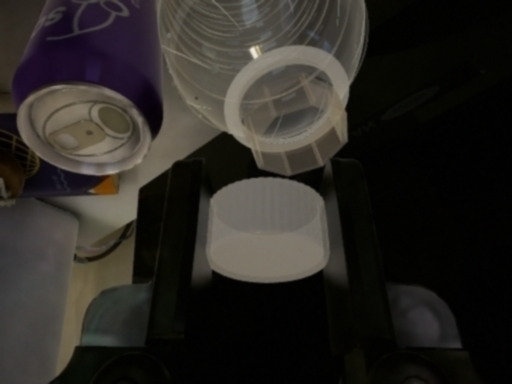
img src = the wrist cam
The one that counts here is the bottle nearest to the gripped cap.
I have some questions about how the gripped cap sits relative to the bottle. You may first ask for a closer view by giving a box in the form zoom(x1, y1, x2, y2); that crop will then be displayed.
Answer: zoom(130, 40, 440, 350)
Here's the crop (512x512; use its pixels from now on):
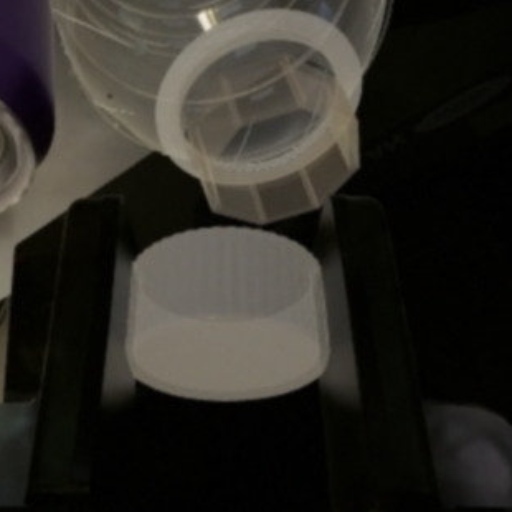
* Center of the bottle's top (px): (281, 169)
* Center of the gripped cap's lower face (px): (225, 283)
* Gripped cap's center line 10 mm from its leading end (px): (225, 344)
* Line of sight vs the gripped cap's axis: 59°
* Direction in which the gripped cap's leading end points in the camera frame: [0.01, -0.82, 0.57]
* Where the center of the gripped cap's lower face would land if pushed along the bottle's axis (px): (215, 242)
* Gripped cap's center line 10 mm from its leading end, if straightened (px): (238, 342)
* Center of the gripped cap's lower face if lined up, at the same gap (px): (296, 212)
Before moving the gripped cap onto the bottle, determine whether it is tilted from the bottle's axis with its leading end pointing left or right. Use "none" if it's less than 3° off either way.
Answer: Right
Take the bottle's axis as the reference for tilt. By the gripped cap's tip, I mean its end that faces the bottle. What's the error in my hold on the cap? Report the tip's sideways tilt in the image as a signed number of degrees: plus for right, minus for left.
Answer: 11°
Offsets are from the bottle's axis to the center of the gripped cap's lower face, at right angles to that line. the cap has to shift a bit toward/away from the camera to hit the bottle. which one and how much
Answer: toward, 12 mm
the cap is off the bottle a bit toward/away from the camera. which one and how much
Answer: away, 12 mm
